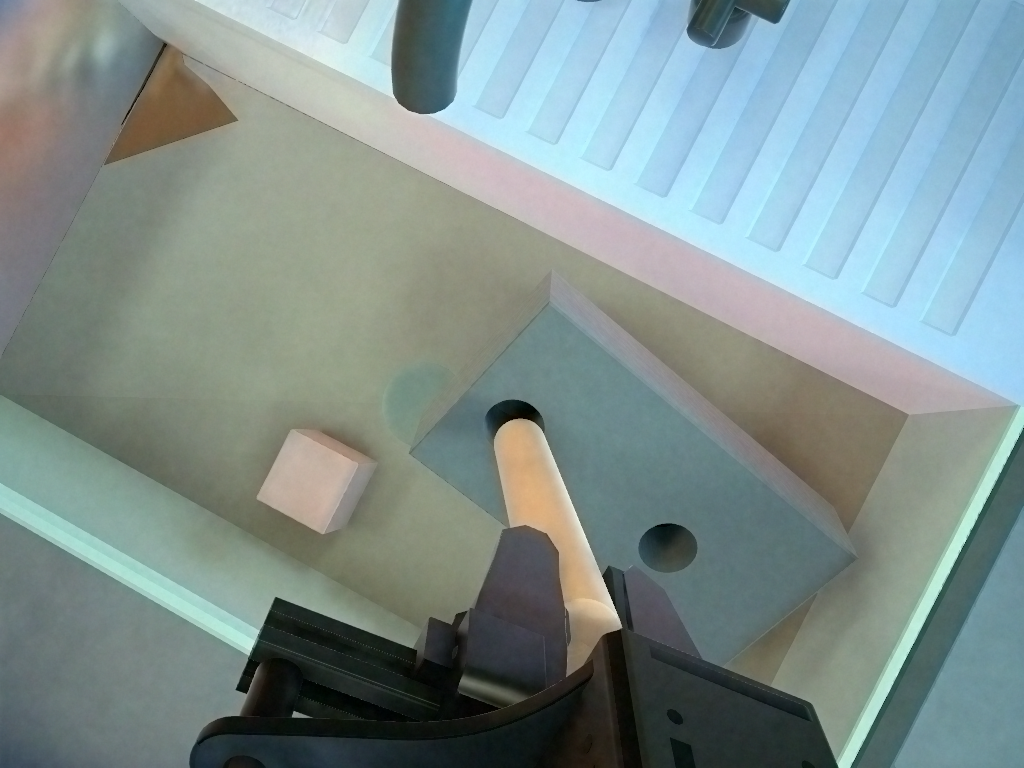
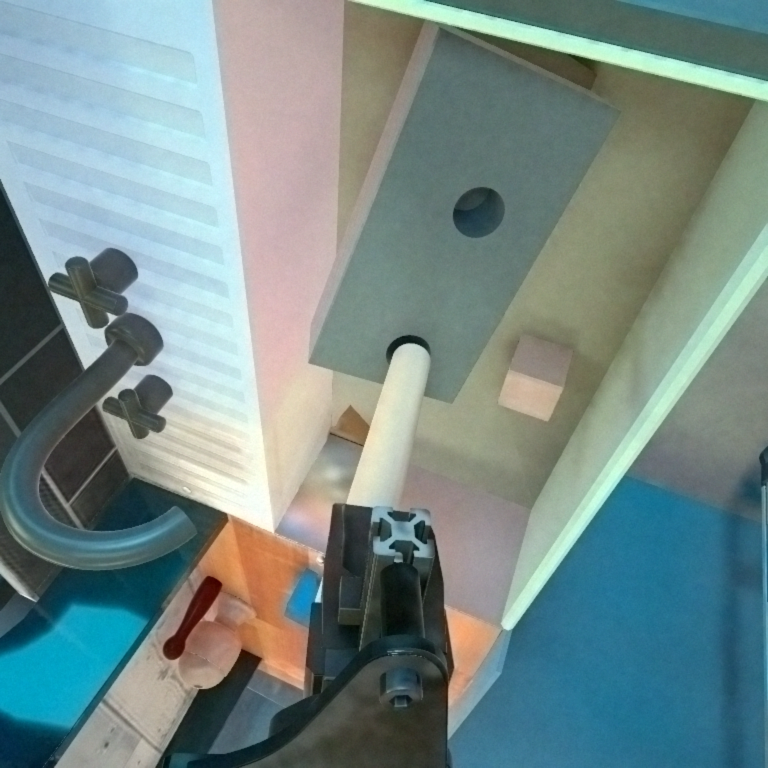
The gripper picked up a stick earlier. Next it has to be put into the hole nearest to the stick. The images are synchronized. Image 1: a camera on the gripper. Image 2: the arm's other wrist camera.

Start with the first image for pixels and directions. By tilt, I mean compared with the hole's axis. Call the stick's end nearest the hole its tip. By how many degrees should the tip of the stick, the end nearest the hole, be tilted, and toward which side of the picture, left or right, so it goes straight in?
7° to the right

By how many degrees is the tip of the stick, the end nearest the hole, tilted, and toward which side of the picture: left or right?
7° to the left

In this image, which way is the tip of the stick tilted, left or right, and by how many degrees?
Left, 7 degrees

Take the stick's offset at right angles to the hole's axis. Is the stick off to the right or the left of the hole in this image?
The right

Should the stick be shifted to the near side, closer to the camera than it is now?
Yes

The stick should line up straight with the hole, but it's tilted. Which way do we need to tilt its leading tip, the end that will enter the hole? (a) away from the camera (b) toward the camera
b
